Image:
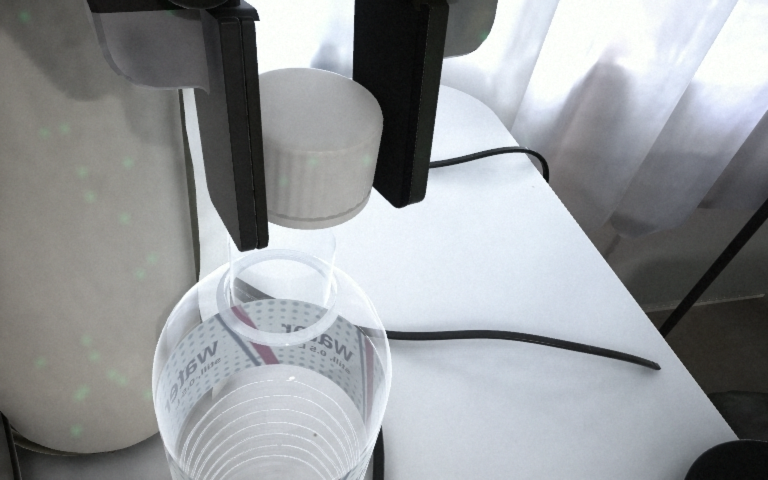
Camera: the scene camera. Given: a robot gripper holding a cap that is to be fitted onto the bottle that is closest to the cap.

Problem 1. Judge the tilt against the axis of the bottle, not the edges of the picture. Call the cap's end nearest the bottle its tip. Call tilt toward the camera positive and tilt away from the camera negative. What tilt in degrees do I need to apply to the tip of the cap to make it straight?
+4°
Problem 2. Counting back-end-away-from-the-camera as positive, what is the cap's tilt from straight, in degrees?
-4 degrees
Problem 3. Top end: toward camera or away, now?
toward
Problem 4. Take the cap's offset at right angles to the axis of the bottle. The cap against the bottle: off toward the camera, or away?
away
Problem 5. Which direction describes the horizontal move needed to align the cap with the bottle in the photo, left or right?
Left
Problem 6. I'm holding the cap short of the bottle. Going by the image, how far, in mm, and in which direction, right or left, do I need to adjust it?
3.4 mm, left
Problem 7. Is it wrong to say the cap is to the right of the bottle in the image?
No
